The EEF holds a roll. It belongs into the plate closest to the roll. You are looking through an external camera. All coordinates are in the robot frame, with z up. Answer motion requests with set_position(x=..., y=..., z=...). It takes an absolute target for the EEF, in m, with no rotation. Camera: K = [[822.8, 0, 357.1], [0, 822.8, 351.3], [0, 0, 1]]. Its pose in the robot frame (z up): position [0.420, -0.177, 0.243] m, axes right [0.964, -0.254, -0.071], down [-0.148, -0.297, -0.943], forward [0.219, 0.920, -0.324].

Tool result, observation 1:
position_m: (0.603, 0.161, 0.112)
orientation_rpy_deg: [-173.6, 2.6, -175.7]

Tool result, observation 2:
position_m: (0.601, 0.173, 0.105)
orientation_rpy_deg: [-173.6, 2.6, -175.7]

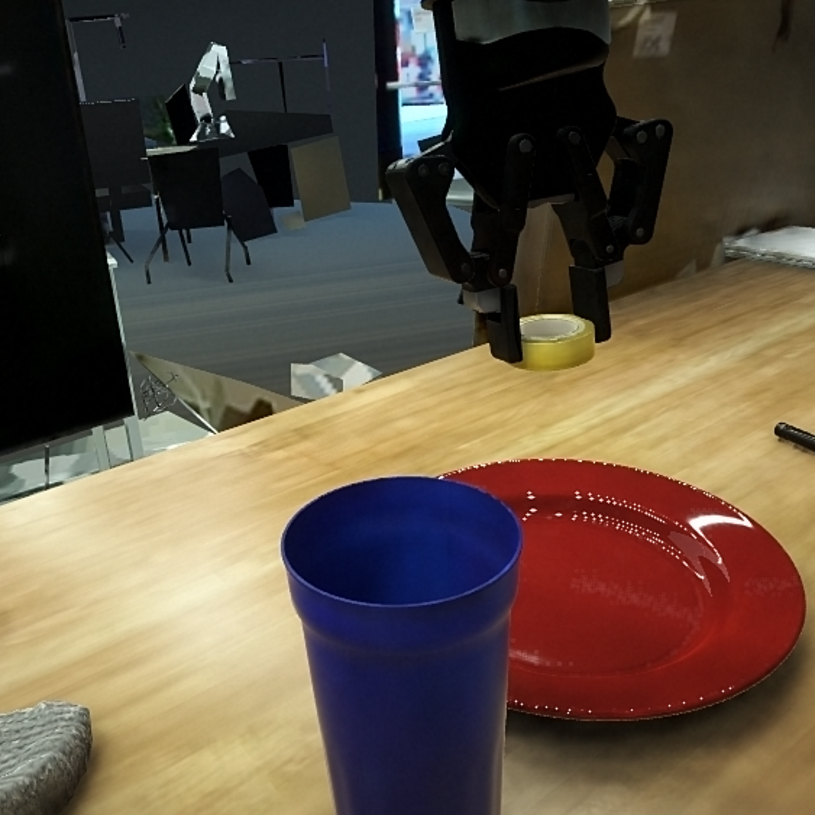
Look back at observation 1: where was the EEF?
(0.603, 0.161, 0.112)
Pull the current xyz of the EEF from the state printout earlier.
(0.601, 0.173, 0.105)
